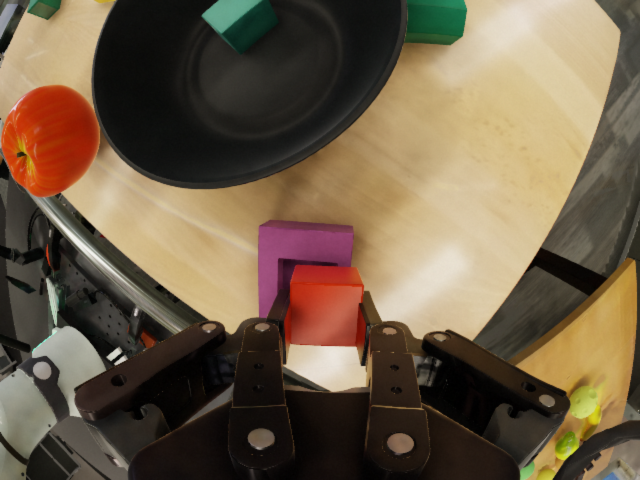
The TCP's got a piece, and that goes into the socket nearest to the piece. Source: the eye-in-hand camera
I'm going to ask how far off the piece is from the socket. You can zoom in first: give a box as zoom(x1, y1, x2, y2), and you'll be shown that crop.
zoom(220, 190, 420, 390)
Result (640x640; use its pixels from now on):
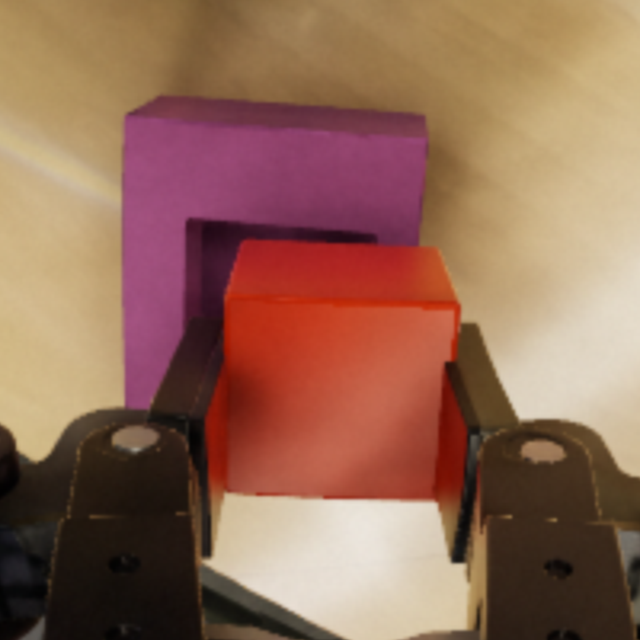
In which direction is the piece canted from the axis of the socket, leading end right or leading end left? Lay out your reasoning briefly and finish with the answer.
Leading end at (335, 333)
20 mm back along its center line: (337, 385)
If it were straight, that would be at (325, 386)
The difference has a component of 10.7 px right
At about 6.7 px/mm, that's 10.7 / 6.7 = 1.6 mm
Its rear end leans asin(1.6 / 20) = 5° that way, so its leading end points left
=> Left
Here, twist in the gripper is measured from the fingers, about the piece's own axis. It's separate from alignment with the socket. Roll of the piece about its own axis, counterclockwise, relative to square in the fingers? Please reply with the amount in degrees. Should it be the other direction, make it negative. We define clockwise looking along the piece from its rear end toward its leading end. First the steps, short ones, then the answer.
Across its leading end, its midline runs from (239, 328) to (431, 337)
Square in the fingers, that would run from (239, 329) to (431, 336)
So it's rolled about 0°
=> 0
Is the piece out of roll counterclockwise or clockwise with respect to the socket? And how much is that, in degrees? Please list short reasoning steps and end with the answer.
Across its leading end, its midline runs from (239, 328) to (431, 337)
Matched to the socket, that would run from (239, 327) to (431, 338)
So it's rolled about 1° counterclockwise
=> 1° counterclockwise
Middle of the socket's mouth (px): (275, 315)
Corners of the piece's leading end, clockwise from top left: (241, 236), (440, 245), (423, 421), (237, 413)
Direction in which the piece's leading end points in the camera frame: [0.01, -0.21, 0.98]
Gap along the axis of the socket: 6.9 mm
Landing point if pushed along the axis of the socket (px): (338, 318)
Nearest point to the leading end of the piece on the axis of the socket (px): (270, 330)
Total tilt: 5°
